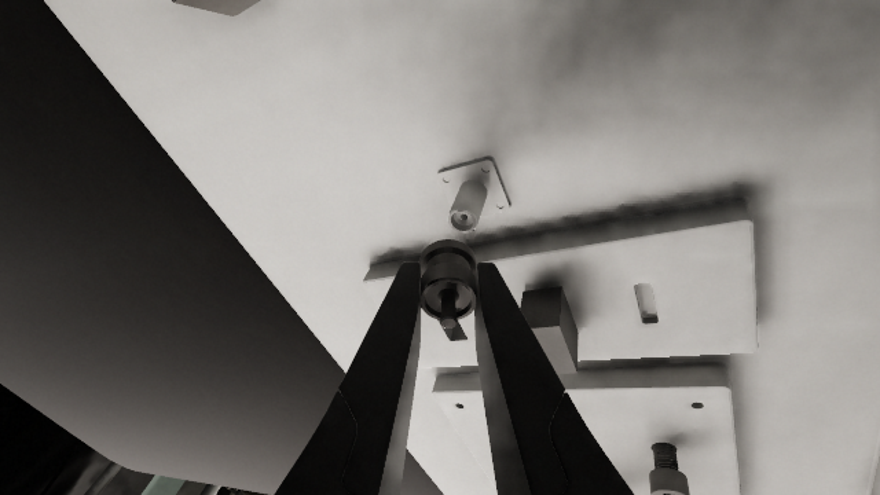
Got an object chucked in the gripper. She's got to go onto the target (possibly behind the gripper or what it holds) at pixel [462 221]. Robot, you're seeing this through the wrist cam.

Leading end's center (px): [447, 262]
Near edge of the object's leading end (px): [455, 238]
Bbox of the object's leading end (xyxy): [419, 238, 476, 284]
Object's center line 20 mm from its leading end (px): [448, 316]
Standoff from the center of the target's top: 10.6 mm
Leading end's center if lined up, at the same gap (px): [452, 246]
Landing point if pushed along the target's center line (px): [457, 237]
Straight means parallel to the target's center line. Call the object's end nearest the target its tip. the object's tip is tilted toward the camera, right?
no
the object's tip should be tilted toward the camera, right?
yes
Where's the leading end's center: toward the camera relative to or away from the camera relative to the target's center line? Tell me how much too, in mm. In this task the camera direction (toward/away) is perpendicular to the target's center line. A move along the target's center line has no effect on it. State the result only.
Away, 5.7 mm
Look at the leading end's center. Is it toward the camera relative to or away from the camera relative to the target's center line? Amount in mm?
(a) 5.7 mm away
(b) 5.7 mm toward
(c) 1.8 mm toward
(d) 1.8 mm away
a
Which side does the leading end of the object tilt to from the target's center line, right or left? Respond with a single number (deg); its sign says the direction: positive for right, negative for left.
-13
